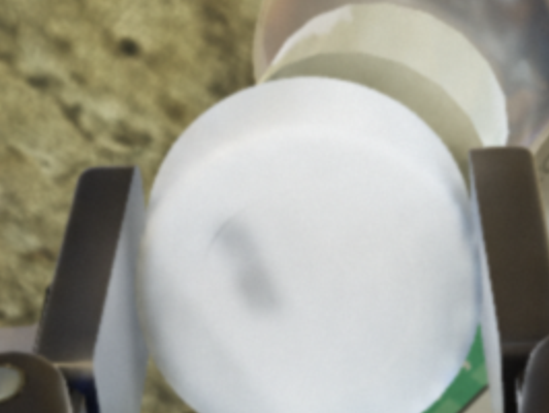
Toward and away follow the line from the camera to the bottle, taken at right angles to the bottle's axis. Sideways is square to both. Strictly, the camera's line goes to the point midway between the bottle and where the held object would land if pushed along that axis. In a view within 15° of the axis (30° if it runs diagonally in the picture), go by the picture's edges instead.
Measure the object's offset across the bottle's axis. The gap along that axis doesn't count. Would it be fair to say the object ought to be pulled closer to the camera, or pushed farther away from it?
pulled

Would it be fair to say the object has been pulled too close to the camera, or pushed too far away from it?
pushed

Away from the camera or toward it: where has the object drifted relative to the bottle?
Away from it

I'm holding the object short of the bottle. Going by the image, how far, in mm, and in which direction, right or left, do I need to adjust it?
2.4 mm, right

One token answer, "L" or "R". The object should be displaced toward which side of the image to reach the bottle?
R

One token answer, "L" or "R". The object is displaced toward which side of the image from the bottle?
L

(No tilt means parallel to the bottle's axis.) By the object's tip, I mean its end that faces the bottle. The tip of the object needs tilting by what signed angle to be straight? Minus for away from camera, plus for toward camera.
+17°

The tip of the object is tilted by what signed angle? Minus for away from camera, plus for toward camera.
-17°

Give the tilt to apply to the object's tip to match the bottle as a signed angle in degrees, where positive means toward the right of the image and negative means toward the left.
+9°

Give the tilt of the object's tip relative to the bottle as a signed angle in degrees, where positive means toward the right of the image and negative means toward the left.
-9°

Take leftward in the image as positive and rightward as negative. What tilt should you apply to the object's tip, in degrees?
-9°
